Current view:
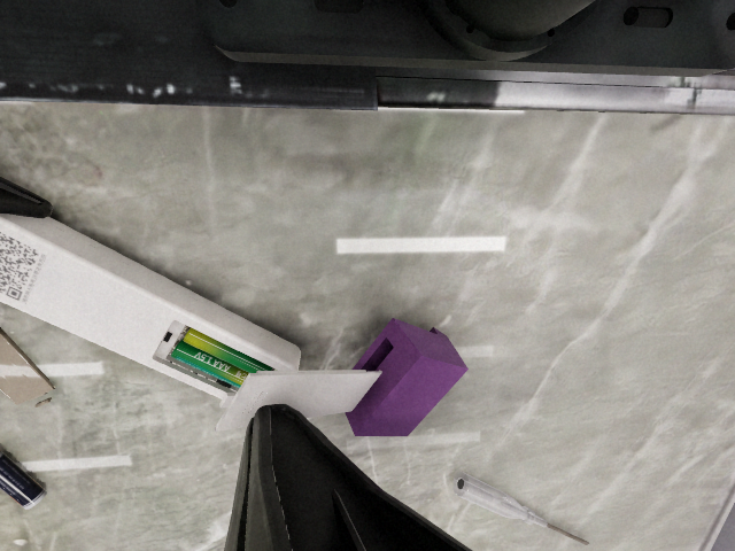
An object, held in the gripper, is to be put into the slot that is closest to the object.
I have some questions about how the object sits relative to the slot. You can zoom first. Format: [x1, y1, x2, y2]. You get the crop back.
[170, 240, 400, 470]
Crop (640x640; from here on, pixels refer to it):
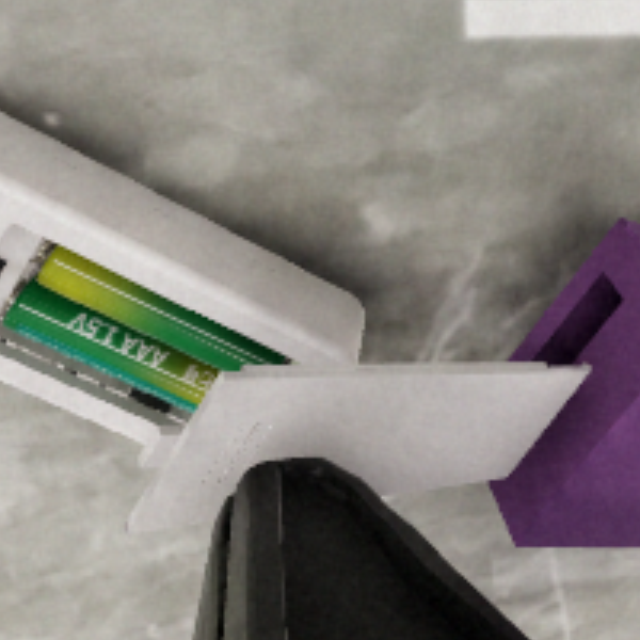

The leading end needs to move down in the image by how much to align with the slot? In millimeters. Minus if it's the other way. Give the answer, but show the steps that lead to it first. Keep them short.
Leading end at [549, 420], slot at [562, 347]
Gap along the axis ≈ 2.7 mm
Pushed straight in, it lands at [561, 422]
Its miss has a component of 73.6 px down in the image
Scale that way ≈ 6.5 px/mm
Offset = 73.6 / 6.5 = 11.3 mm
Final answer: -11.3

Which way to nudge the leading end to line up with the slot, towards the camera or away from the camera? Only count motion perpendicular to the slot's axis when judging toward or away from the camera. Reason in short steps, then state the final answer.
Leading end at [549, 420], slot at [562, 347]
Gap along the axis ≈ 2.7 mm
Pushed straight in, it lands at [561, 422]
Its miss has a component of 10.6 px towards the camera
Scale that way ≈ 4.43 px/mm
Offset = 10.6 / 4.43 = 2.4 mm
Final answer: away

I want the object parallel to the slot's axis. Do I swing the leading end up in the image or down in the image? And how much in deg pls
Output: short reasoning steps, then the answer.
Leading end at [549, 420]
50 mm back along its center line: [266, 445]
If it were straight, that would be at [258, 381]
The difference has a component of 59.3 px down in the image
At about 9.21 px/mm, that's 59.3 / 9.21 = 6.4 mm
Its rear end leans asin(6.4 / 50) = 7° that way, so its leading end points up in the image
Final answer: 7° down

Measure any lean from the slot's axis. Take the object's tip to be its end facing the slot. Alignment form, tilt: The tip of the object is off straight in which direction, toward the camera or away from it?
The tip is off straight by 5° away from the camera.
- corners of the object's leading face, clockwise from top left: [588, 363], [594, 372], [512, 476], [507, 467]
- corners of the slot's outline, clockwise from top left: [603, 270], [623, 299], [522, 424], [506, 392]
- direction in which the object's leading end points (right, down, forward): [0.65, 0.21, 0.73]
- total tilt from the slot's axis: 9°
